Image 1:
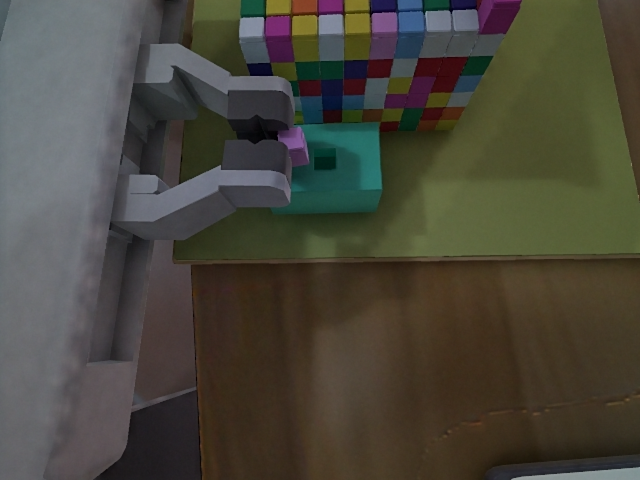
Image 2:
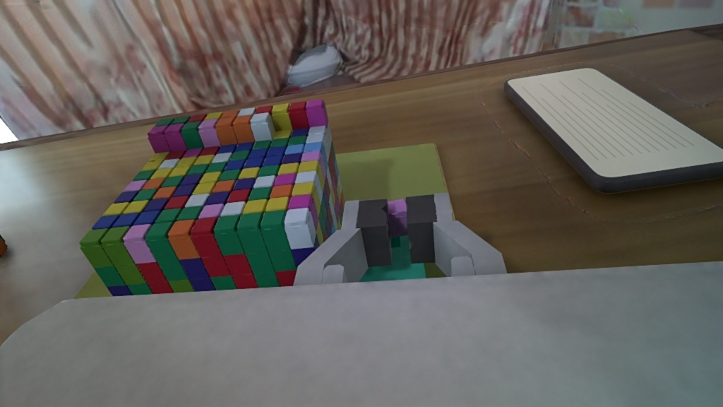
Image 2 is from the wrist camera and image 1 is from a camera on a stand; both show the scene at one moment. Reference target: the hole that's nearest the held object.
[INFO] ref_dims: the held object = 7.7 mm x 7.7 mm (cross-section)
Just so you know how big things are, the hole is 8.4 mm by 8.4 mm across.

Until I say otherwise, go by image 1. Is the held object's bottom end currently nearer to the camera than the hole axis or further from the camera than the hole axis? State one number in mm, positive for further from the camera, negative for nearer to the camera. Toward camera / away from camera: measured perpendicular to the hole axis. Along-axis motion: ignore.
-4
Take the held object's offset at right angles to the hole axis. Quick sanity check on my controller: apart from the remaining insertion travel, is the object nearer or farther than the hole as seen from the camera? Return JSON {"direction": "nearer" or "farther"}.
{"direction": "nearer"}
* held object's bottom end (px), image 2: (399, 229)
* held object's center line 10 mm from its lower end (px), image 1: (290, 141)
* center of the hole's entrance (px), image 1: (324, 158)
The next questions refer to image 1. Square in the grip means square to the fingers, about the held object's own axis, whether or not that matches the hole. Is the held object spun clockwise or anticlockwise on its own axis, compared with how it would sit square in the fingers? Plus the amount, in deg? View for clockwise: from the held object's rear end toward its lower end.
9.6° anticlockwise
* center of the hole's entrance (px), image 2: (389, 241)
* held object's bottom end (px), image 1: (296, 155)
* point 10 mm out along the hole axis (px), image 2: (387, 222)
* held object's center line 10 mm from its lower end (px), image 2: (396, 209)
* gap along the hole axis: 13 mm
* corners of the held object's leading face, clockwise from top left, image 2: (387, 224), (407, 220), (411, 234), (391, 238)
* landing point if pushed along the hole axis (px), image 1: (300, 171)
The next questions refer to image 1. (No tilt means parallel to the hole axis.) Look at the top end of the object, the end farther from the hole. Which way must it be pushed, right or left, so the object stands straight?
Right
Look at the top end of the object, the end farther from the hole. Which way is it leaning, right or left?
Left
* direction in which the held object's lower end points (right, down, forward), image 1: [0.12, 0.25, 0.96]
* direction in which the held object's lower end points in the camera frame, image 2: [0.15, 0.76, 0.63]
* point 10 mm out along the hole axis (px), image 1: (323, 146)
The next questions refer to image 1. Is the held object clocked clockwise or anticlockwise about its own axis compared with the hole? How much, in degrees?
7.0° anticlockwise
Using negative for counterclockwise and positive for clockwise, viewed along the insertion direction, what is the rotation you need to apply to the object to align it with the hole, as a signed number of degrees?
+7.0°
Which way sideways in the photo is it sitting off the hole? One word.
left
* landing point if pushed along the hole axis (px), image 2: (402, 255)
